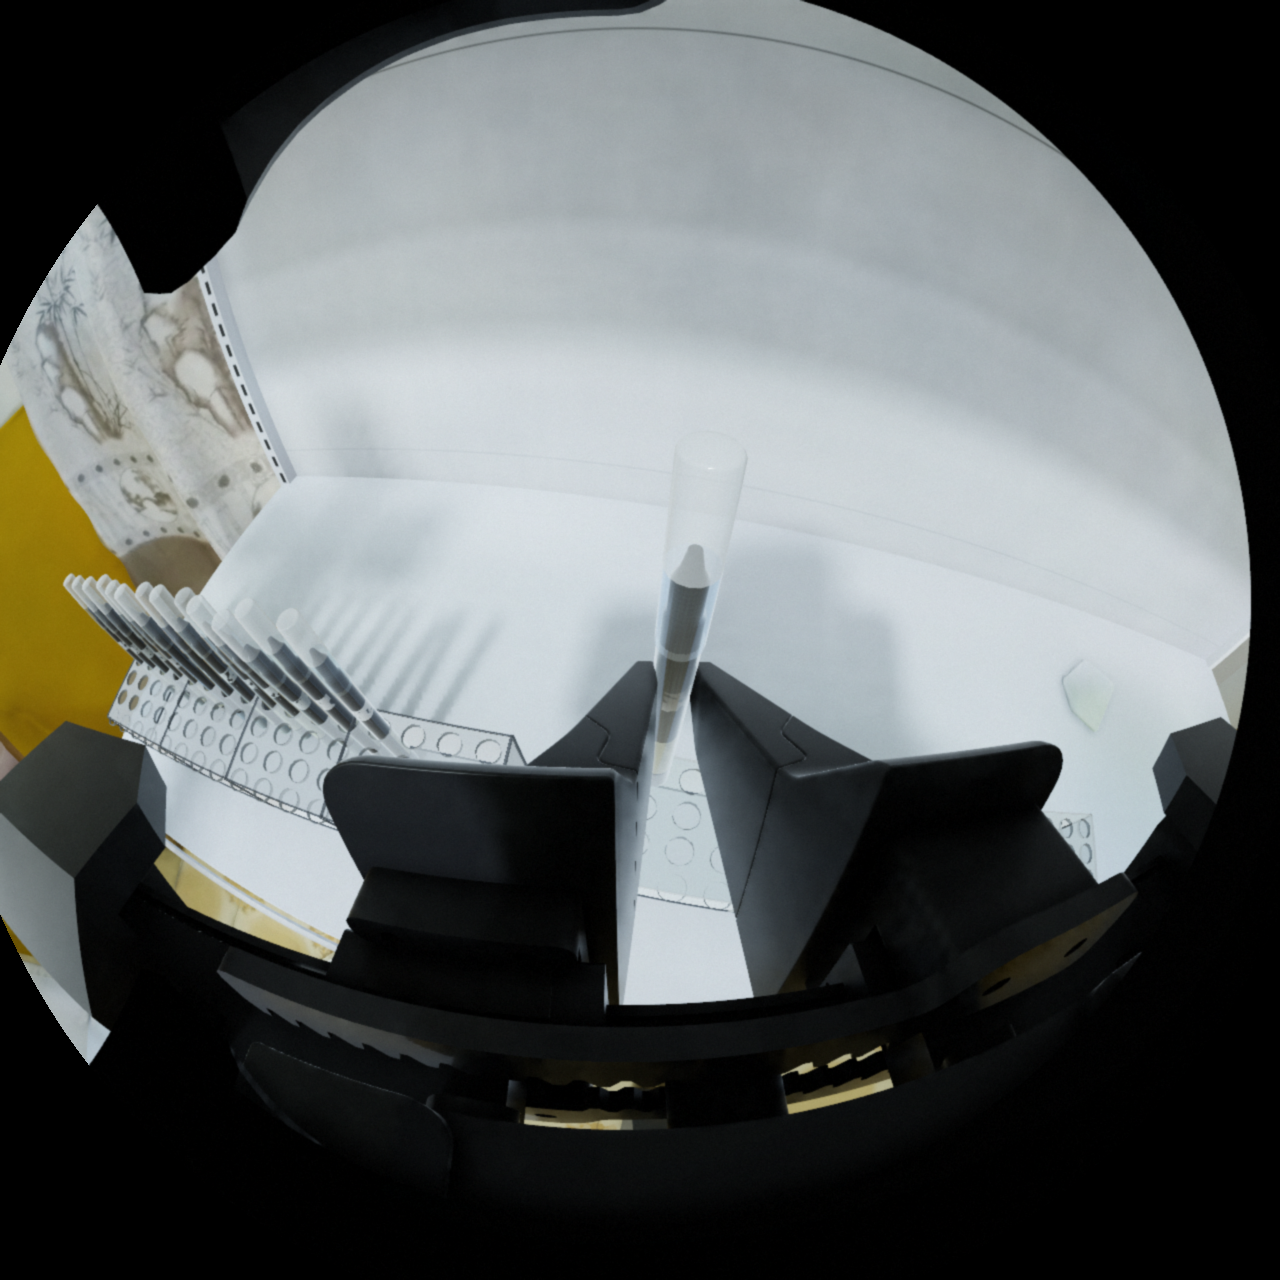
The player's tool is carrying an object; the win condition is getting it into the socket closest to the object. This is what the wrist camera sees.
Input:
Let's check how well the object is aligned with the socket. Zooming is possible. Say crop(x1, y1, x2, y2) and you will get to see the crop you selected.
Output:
crop(580, 730, 690, 840)
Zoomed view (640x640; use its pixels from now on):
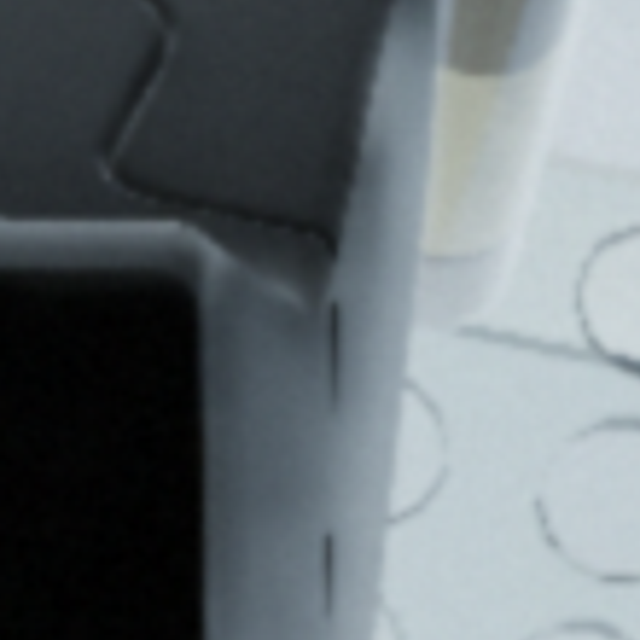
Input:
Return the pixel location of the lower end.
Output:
(437, 259)
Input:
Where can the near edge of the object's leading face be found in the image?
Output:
(422, 331)
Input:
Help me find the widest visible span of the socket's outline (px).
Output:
163 px
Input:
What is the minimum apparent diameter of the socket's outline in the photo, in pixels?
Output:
155 px
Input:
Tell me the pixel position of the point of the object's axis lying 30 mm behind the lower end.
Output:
(471, 81)
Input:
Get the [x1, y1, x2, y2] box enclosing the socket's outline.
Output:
[282, 367, 445, 522]
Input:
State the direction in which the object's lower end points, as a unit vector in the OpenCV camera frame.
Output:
[-0.03, 0.56, 0.83]
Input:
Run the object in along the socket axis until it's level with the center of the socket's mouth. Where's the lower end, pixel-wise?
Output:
(407, 388)
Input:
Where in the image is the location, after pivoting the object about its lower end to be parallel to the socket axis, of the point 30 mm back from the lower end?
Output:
(477, 80)
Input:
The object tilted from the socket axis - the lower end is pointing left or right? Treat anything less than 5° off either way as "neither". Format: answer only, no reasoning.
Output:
neither
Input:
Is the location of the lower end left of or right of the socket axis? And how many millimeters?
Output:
right, 2 mm
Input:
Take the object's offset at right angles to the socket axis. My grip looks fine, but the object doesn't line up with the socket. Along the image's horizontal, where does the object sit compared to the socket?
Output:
To the right of it.
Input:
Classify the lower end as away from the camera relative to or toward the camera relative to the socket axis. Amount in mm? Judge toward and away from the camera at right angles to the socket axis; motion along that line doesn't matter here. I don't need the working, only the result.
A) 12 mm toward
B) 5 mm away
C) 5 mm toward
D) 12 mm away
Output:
B
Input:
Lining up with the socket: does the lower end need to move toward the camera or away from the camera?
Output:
toward
